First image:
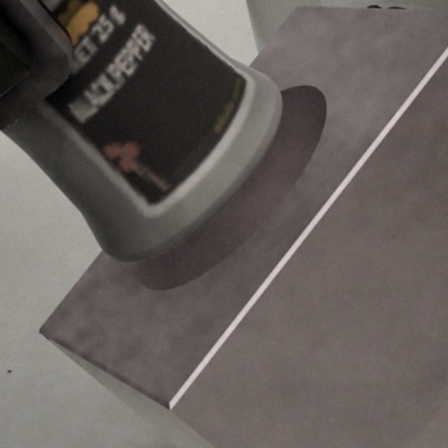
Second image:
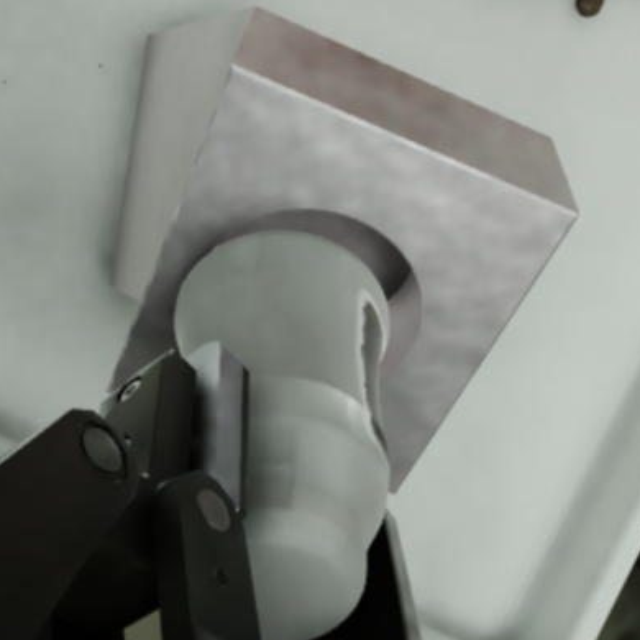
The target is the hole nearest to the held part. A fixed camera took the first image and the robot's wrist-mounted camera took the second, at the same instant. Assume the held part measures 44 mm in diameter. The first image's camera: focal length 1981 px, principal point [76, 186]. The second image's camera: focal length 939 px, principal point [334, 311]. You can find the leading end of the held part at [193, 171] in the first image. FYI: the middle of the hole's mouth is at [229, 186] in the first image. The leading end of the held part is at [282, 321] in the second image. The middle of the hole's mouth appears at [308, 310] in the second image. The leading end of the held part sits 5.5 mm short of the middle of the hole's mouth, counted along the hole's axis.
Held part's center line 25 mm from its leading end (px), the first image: [100, 83]
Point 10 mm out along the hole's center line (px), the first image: [190, 152]
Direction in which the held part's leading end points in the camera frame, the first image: [0.69, 0.63, 0.36]
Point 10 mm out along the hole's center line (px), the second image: [305, 337]
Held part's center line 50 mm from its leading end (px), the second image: [274, 494]
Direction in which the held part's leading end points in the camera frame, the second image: [-0.02, -0.55, 0.83]
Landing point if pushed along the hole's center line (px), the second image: [285, 307]
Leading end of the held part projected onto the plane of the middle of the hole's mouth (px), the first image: [214, 190]

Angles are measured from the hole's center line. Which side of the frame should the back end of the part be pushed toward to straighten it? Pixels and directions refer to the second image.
Left

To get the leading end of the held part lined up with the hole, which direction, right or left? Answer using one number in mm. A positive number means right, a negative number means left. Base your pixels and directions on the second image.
5.1

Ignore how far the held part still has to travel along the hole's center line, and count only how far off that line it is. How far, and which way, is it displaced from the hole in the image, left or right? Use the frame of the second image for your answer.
5.1 mm left

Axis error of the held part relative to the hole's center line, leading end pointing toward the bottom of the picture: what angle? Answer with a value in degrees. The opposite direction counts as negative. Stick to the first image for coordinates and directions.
2

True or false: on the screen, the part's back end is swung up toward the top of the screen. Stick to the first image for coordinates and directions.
True

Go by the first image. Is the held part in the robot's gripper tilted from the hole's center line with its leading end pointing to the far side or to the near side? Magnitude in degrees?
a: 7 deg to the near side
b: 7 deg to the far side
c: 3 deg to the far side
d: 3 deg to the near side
c

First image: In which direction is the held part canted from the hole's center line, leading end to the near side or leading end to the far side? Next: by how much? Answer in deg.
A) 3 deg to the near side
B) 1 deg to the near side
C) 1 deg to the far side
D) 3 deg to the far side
D
